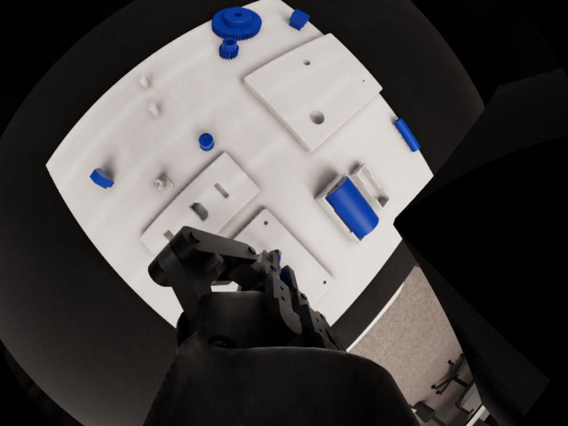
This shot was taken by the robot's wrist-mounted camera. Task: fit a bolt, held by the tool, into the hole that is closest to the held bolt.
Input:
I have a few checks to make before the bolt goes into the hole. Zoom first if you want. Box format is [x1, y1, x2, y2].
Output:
[220, 220, 320, 320]
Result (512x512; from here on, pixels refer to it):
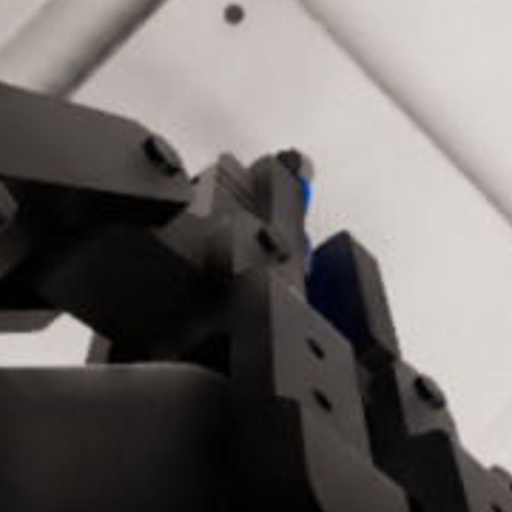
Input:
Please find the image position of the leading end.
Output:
(287, 191)
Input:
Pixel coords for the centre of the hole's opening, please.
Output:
(291, 172)
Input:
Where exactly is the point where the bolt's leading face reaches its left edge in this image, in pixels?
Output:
(264, 188)
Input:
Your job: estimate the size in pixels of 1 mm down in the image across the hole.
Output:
5.2
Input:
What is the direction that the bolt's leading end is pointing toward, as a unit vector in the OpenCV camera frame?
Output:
[0.08, -0.26, 0.96]
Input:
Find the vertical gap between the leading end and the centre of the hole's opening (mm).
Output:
14.4 mm
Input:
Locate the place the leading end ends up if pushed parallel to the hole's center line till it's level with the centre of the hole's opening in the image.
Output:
(269, 174)
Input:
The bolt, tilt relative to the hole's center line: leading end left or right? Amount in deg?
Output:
Can't tell exactly from this view: somewhere between 13° right and 63° right. I'd look again from closer, or from another side.
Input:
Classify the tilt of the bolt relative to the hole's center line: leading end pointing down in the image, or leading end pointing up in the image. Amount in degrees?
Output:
Unclear from this view: probably between 58° up and 8° up. A closer look or another angle would help.
